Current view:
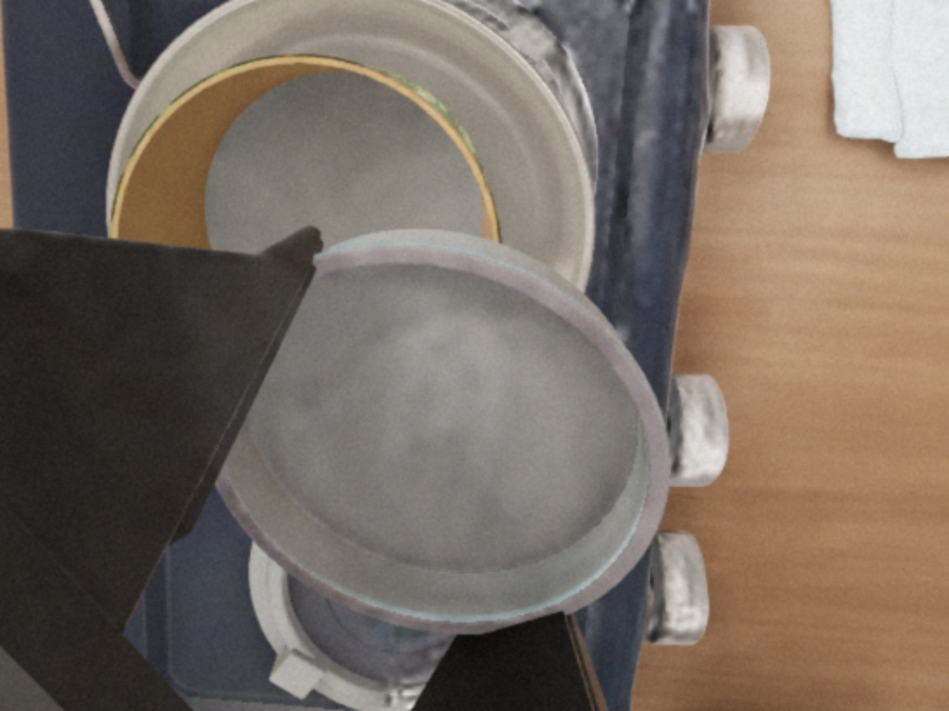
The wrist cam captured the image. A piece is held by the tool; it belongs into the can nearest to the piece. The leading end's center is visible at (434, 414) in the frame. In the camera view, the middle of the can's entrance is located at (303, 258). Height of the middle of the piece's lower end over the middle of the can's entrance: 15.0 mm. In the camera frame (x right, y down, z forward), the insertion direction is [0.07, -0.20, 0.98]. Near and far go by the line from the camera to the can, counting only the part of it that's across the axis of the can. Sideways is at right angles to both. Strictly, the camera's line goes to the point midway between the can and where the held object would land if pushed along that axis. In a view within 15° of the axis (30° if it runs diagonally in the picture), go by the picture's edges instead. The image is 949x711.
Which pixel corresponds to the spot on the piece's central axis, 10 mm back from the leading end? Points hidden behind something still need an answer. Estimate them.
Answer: (420, 457)
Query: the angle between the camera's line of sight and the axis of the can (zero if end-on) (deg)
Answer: 15 deg
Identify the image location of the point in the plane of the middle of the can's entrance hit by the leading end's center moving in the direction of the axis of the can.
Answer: (437, 380)
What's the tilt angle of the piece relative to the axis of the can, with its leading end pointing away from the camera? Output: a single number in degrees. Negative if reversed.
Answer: -17
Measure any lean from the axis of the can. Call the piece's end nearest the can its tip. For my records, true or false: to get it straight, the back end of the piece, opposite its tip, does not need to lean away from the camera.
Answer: True
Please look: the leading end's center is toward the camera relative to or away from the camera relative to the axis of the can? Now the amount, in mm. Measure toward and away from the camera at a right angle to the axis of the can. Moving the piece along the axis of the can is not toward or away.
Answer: away, 10.5 mm
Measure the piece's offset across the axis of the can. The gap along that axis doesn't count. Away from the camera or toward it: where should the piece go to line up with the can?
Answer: Toward it
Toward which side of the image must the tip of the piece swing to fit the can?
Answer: Left
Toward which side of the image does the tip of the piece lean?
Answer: Right
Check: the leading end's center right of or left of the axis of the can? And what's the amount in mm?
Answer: right, 27.3 mm
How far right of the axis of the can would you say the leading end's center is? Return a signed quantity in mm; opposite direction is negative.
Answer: 27.3
